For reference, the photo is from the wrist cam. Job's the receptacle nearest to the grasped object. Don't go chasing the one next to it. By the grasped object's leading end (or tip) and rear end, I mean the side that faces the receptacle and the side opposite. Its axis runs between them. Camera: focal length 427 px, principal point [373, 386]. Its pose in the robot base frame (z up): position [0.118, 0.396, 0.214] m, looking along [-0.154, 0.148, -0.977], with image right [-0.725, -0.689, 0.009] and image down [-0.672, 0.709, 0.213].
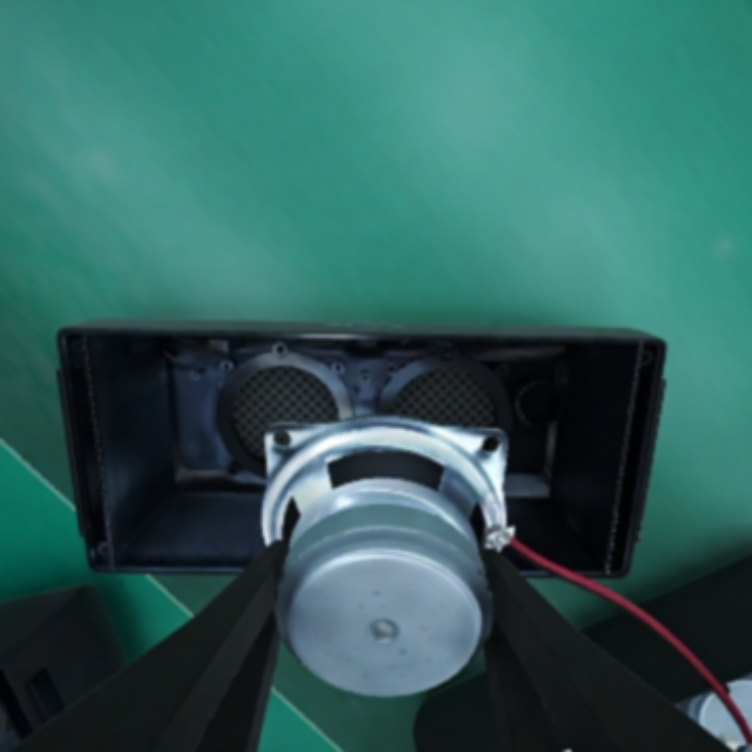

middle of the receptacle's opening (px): [362, 462]
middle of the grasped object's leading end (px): [383, 520]
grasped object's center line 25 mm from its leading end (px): [383, 590]
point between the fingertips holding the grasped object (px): [383, 563]
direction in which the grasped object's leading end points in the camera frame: [0.02, -0.34, 0.94]
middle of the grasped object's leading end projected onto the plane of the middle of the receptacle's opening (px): [379, 465]
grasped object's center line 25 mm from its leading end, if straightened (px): [386, 578]

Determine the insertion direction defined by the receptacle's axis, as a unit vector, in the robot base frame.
[0.00, 0.00, -1.00]

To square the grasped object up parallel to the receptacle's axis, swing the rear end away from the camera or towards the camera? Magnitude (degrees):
8 degrees towards

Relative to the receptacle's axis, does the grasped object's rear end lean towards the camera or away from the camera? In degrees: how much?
8 degrees away

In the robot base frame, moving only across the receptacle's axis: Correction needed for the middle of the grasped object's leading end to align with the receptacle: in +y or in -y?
+y

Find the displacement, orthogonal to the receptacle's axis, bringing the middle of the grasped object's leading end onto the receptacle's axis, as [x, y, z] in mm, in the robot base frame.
[5.7, 3.7, 0.0]

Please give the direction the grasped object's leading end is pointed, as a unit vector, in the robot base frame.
[0.07, -0.12, -0.99]

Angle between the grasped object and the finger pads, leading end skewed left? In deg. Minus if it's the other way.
0

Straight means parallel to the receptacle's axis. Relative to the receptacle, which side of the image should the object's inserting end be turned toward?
Left

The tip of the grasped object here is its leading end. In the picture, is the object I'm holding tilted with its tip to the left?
No
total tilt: 8 degrees
